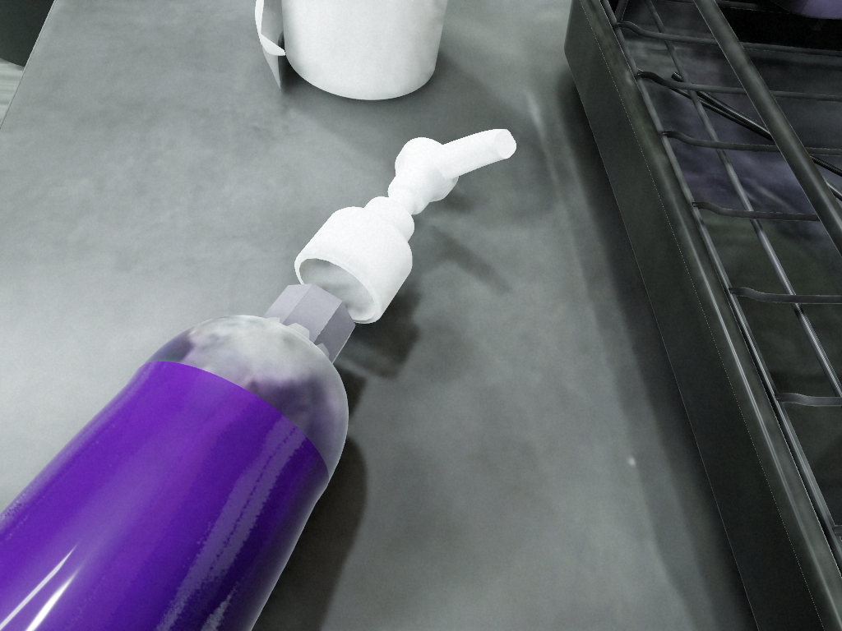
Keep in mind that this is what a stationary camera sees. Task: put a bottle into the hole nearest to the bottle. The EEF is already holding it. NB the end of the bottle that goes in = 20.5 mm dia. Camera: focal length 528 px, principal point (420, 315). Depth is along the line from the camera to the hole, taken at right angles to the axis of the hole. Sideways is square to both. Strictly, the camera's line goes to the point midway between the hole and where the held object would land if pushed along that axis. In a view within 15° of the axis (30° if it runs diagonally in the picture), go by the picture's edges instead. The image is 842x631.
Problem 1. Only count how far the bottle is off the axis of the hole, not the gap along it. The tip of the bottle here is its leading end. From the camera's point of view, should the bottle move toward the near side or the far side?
Toward the near side.
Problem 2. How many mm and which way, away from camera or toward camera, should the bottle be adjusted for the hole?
5.8 mm toward the camera.
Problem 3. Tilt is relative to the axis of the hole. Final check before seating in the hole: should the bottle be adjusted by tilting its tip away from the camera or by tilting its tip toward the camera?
It should be adjusted by tilting its tip 11° toward the camera.
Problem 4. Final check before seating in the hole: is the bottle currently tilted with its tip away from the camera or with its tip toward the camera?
It is tilted with its tip 11° away from the camera.
